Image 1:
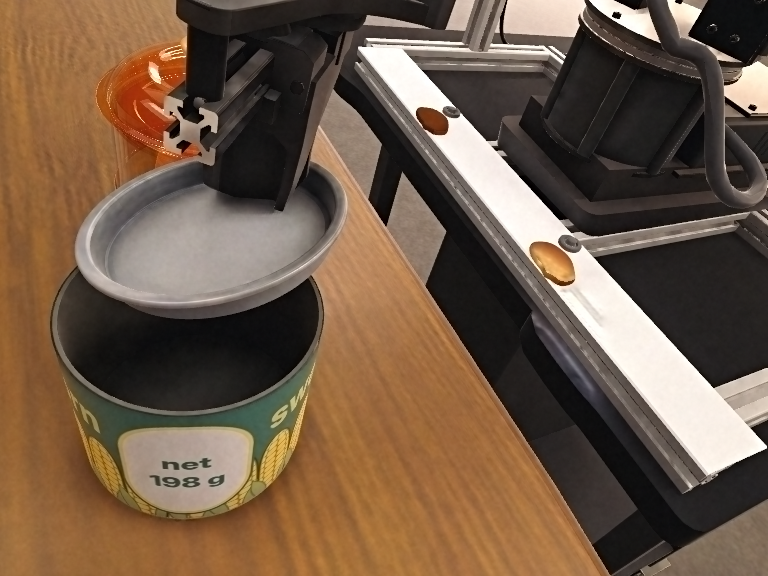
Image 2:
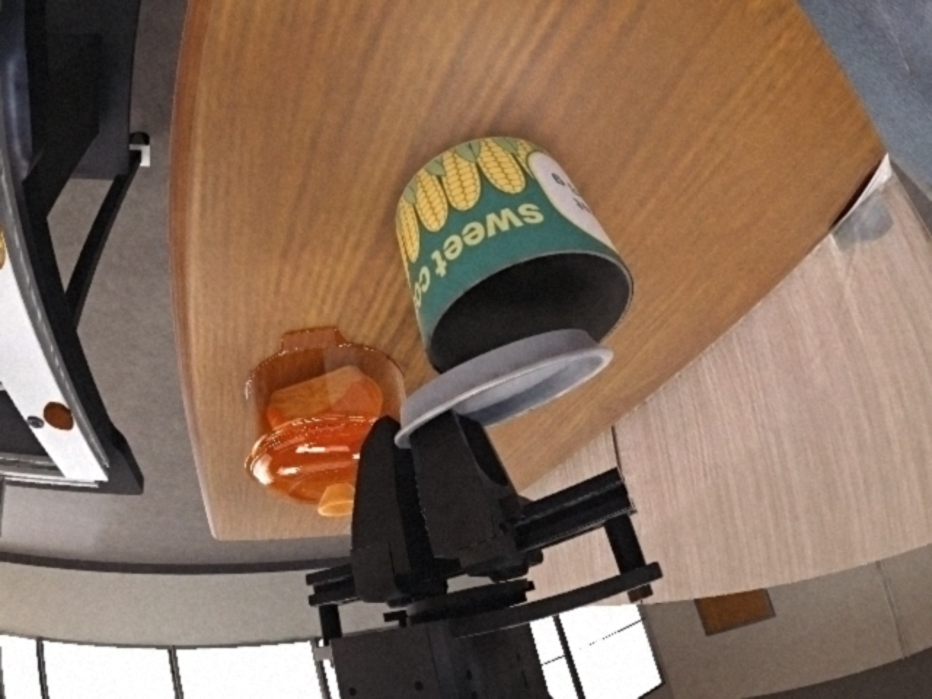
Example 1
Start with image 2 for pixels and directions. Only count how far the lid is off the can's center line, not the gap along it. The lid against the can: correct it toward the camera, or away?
toward the camera
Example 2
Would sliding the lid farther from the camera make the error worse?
Yes
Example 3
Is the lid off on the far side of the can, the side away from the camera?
Yes
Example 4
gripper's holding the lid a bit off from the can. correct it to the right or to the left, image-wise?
to the right
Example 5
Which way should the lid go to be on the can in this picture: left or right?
right
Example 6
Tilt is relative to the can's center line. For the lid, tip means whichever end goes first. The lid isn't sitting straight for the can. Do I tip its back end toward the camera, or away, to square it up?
Toward
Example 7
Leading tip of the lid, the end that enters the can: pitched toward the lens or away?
Toward the lens
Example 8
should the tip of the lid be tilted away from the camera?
yes
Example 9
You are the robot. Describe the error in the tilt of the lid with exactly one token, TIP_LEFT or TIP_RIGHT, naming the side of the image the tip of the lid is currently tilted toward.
TIP_LEFT
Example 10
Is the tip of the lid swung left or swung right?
It's swung left.
